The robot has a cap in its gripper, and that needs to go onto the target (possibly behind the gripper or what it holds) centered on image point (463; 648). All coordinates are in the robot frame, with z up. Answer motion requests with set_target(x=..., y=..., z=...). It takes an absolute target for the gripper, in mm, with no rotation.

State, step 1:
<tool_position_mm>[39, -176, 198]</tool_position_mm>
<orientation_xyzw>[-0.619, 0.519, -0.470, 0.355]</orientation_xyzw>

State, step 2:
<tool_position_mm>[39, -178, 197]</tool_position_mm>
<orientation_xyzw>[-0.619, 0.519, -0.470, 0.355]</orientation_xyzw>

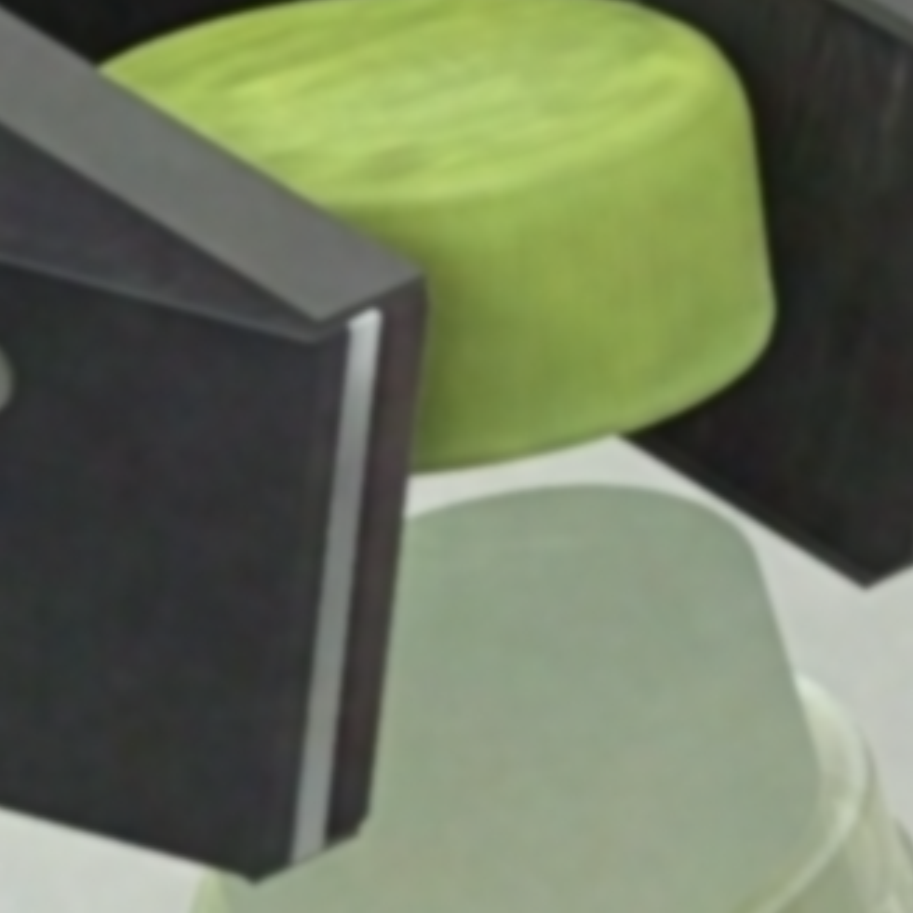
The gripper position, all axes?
[39, -178, 197]
